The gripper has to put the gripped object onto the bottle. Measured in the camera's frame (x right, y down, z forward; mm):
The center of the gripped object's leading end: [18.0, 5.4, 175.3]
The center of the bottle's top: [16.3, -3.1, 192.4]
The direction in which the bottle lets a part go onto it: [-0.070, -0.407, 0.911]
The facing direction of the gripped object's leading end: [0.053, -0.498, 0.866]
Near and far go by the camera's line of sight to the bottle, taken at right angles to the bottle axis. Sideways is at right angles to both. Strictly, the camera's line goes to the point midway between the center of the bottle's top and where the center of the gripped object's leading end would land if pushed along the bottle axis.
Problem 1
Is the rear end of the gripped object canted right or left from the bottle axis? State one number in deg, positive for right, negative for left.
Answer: -9

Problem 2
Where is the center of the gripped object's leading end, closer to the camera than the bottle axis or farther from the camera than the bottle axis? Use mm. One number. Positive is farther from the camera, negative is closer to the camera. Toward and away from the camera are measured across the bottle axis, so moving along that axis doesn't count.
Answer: 1

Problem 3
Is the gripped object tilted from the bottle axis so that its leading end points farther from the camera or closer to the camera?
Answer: closer
